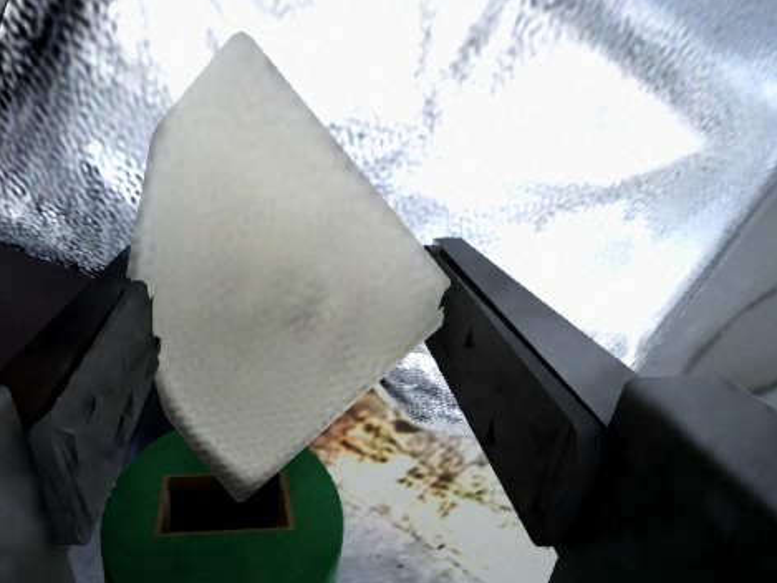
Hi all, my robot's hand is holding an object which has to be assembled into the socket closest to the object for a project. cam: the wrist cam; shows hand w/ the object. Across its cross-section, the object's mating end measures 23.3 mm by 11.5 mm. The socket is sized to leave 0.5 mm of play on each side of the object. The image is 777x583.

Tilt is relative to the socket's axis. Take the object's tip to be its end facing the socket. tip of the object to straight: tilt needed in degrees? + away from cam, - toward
-3.3°
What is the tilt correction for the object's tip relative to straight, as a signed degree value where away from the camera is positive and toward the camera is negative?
-3.3°
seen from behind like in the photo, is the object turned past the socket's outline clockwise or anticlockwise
clockwise
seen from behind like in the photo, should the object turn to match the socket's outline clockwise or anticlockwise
anticlockwise
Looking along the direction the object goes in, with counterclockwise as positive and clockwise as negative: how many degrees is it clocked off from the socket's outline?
-6.8°
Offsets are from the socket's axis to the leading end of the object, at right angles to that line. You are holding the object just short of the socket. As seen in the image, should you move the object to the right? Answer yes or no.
No
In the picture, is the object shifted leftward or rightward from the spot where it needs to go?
It's shifted rightward.
